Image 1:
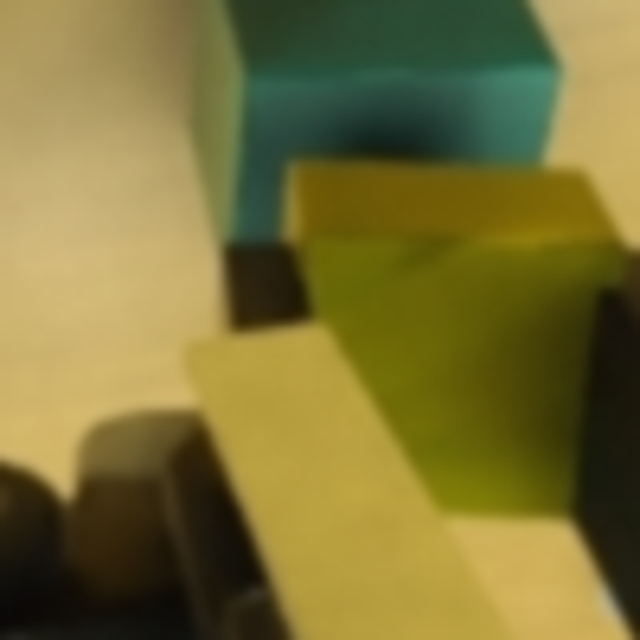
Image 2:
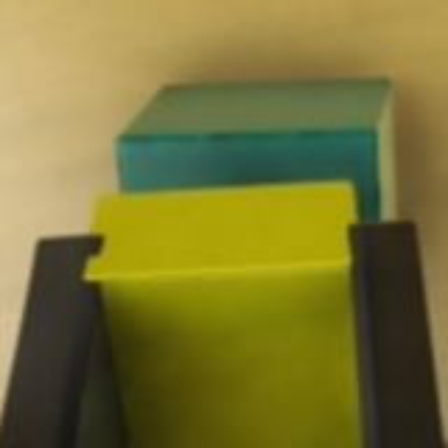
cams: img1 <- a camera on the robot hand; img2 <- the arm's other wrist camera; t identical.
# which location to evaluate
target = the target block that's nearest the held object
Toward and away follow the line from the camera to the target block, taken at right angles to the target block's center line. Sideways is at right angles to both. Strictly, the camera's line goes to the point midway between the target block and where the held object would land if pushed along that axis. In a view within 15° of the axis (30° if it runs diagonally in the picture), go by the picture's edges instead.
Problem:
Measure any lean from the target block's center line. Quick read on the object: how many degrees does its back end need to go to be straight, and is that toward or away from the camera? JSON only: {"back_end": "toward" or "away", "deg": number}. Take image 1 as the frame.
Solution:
{"back_end": "away", "deg": 17}

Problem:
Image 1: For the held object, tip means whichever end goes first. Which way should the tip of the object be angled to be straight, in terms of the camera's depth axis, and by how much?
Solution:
Toward the camera, 17°
